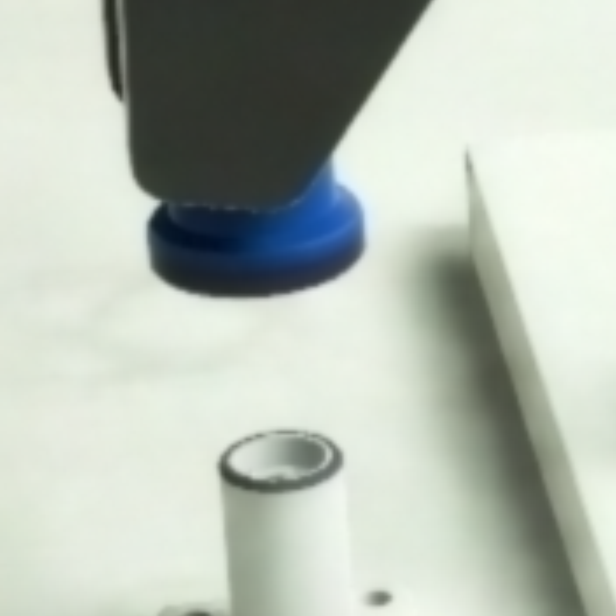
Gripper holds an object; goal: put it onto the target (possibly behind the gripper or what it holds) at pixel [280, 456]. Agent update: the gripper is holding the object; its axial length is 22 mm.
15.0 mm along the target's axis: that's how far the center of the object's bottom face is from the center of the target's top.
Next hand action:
Tilt the object's tail end 3 deg nearer to the camera, pivoting on its lower end. Shift the object 1 mm further from the camera. Then push it straight on.

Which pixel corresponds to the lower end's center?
(258, 259)

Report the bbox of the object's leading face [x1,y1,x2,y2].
[149, 218, 367, 301]

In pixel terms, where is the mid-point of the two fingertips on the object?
(218, 163)

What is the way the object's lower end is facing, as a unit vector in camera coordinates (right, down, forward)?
[0.05, 0.91, 0.41]

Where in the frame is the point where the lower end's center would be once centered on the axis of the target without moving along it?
(264, 254)

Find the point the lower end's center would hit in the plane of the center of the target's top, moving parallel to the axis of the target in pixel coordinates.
(274, 461)
